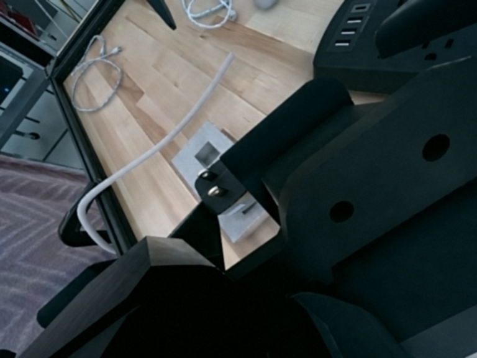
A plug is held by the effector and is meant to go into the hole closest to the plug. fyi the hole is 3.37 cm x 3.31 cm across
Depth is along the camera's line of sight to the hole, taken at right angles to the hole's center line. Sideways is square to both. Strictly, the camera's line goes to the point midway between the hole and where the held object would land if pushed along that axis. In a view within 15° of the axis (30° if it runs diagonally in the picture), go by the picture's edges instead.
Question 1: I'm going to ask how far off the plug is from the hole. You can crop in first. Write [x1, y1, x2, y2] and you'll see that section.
[180, 130, 290, 240]
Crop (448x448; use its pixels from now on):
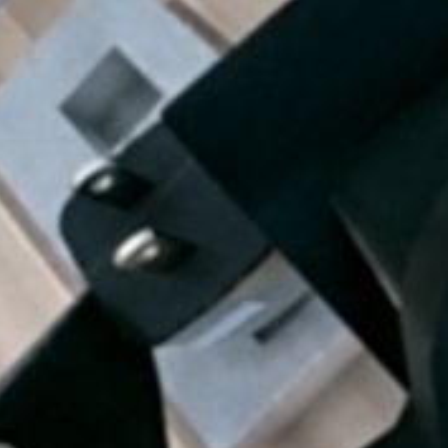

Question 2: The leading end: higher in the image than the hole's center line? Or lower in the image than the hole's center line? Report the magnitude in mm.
lower, 0.5 mm

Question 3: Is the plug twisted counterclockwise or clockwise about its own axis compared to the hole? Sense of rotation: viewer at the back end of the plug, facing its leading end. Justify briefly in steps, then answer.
Across its leading end, its midline runs from x=183, y=297 to x=298, y=205
Matched to the hole, that would run from x=189, y=305 to x=292, y=198
So it's rolled about 8° clockwise
Final answer: clockwise

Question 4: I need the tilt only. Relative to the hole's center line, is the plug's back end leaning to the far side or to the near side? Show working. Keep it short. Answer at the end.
Leading end at x=240, y=252
50 mm back along its center line: x=121, y=214
If it were straight, that would be at x=114, y=197
The difference has a component of 13.8 px to the near side
At about 6.01 px/mm, that's 13.8 / 6.01 = 2.3 mm
Its back end leans asin(2.3 / 50) = 3° that way, so its leading end points to the far side
Final answer: near side

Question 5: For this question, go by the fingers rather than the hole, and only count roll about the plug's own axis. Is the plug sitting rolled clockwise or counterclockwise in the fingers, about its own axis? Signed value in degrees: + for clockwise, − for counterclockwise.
0

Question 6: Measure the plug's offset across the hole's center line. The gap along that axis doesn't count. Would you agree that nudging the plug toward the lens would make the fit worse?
Yes

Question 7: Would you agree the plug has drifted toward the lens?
Yes
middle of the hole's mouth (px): x=253, y=255
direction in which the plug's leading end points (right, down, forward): [0.33, 0.18, 0.93]
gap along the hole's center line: 13.0 mm
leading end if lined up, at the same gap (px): x=232, y=246
